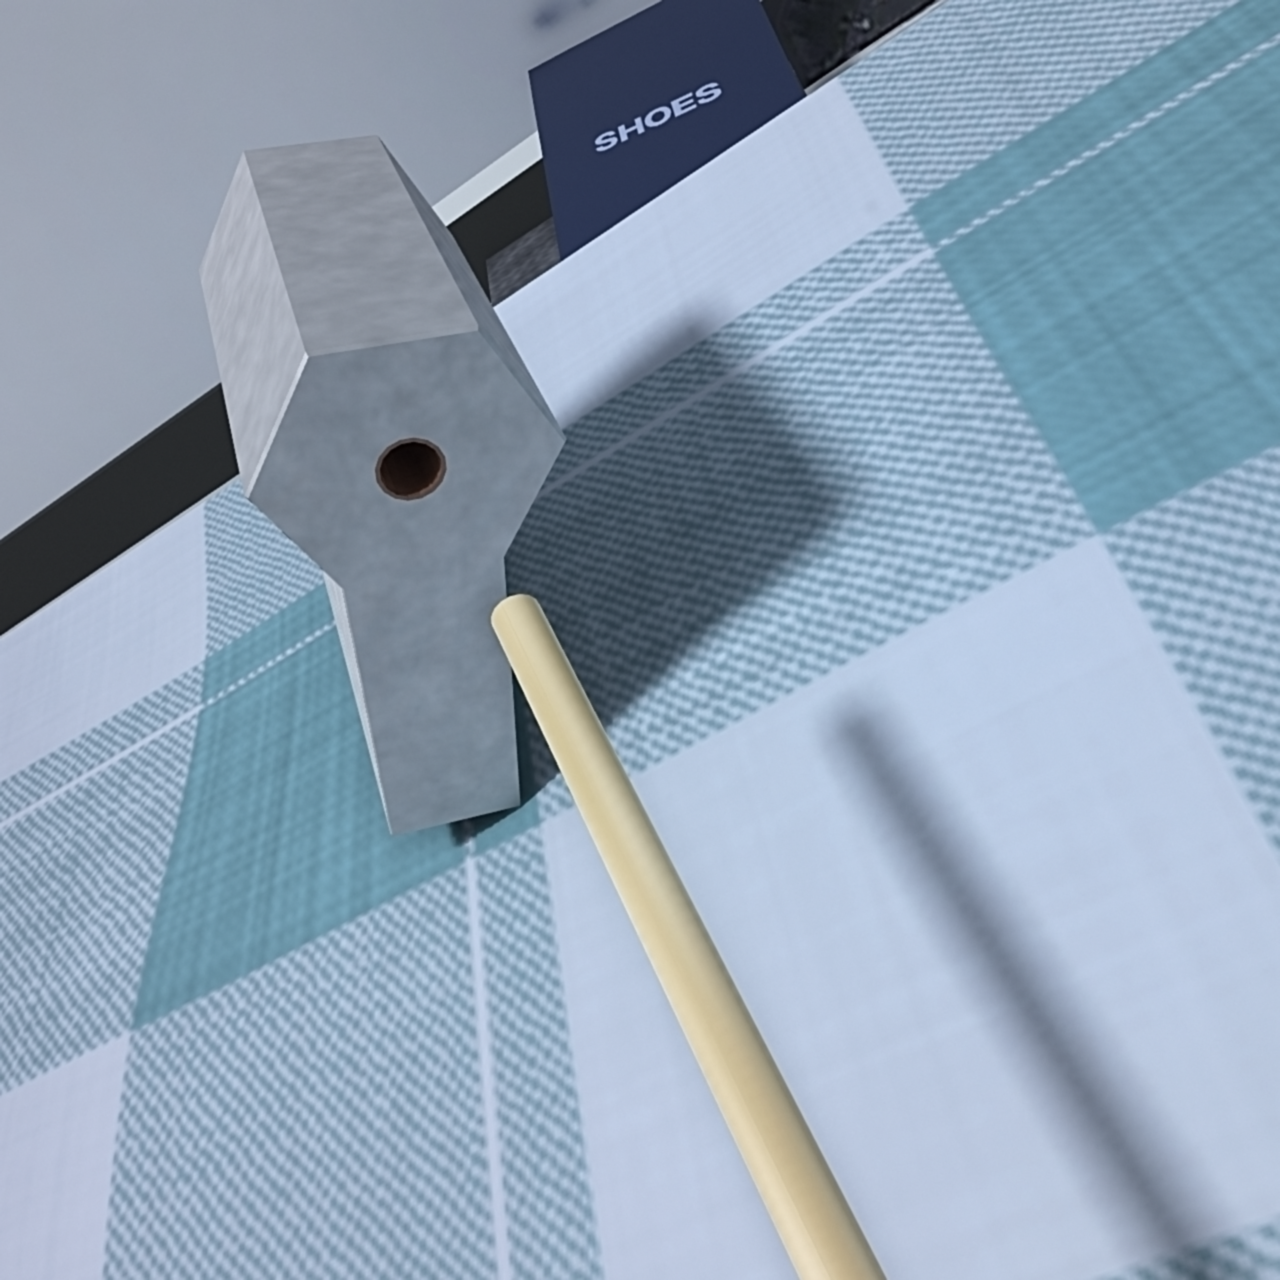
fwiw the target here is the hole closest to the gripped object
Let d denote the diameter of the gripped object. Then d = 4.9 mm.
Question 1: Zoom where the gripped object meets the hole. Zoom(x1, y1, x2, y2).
zoom(260, 370, 680, 790)
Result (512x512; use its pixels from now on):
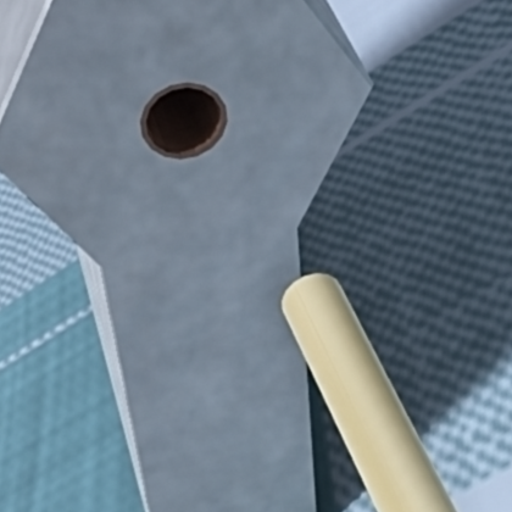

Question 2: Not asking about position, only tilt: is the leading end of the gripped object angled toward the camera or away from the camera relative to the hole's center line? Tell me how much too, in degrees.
4° toward

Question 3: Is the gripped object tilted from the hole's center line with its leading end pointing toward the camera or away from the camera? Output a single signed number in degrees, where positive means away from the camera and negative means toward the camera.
-4

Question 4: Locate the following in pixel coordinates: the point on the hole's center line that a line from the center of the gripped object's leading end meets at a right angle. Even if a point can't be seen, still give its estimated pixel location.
(246, 285)

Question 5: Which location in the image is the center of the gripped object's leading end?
(309, 294)

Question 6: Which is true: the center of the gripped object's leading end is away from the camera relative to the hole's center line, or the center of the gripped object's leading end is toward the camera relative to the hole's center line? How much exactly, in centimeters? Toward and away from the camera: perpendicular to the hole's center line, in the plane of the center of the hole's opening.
0.32 cm away

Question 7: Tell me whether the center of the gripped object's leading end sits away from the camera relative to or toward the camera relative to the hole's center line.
Away

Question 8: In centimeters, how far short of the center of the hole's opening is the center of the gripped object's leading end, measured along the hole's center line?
2.51 cm

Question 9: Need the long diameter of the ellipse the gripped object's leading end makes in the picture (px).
62

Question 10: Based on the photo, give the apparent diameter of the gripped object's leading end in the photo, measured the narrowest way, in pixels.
44

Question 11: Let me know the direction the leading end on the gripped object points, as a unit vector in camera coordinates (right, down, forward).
[-0.37, -0.64, 0.68]

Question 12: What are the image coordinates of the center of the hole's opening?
(184, 121)

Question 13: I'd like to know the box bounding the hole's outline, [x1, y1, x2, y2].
[145, 87, 222, 154]

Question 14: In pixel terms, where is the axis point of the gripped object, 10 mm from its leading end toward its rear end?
(350, 376)

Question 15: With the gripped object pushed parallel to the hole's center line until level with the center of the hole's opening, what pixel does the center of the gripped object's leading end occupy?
(240, 132)

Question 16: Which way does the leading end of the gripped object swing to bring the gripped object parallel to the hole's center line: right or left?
Right

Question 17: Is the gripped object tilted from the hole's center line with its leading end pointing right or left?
Left
